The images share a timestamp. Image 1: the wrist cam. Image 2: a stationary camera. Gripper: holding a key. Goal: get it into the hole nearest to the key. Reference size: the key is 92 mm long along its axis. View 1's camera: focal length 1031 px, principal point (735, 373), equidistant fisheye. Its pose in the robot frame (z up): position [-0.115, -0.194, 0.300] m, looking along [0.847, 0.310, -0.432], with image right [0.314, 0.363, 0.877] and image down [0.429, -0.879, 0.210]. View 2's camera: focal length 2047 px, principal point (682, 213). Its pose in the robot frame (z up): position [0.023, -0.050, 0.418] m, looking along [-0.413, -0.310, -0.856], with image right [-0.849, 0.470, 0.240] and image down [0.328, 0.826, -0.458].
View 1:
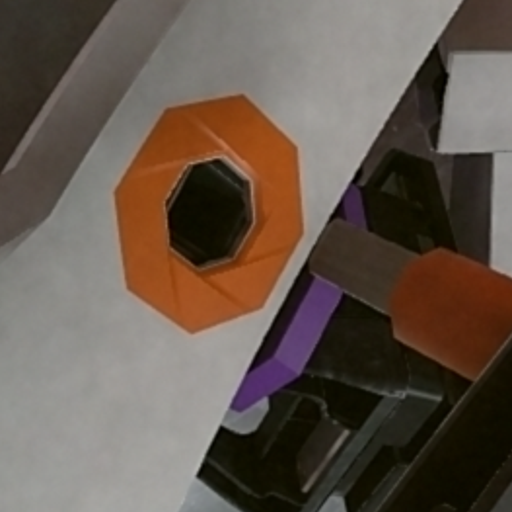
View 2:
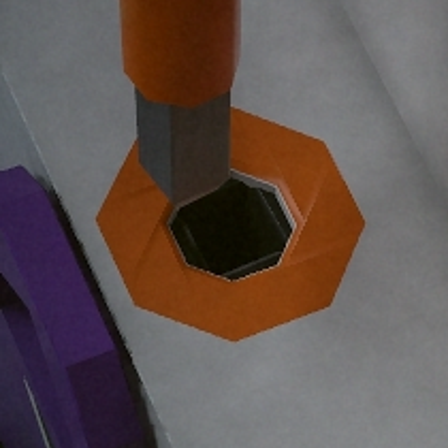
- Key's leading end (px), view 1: (331, 250)
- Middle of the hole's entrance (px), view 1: (214, 213)
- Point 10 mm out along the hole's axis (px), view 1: (254, 221)
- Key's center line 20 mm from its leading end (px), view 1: (419, 293)
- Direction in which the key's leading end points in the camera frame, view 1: [-0.80, -0.34, 0.50]
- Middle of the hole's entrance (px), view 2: (232, 221)
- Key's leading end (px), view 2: (184, 184)
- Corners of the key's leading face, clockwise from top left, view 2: (145, 177), (193, 153), (224, 191), (175, 215)
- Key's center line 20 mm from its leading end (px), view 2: (182, 77)
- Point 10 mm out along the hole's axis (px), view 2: (236, 185)
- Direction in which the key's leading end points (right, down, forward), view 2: [-0.18, 0.60, 0.78]
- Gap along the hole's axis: 18.2 mm
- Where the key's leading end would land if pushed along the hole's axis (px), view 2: (180, 250)
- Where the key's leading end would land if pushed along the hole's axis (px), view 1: (254, 233)

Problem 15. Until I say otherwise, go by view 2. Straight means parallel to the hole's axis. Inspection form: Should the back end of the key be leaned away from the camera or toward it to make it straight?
The back end should be leaned 9° toward the camera.

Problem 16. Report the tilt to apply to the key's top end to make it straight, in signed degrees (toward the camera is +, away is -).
+9°

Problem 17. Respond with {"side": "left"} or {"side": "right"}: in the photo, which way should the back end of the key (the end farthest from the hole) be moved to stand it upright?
{"side": "right"}

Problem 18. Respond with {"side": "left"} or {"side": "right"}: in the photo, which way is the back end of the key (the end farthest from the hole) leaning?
{"side": "left"}

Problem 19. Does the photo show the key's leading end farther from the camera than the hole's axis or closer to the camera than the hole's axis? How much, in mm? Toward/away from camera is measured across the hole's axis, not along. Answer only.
4.9 mm closer

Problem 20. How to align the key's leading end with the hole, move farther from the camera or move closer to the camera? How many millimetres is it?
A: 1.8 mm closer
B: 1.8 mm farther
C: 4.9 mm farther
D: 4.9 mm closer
C
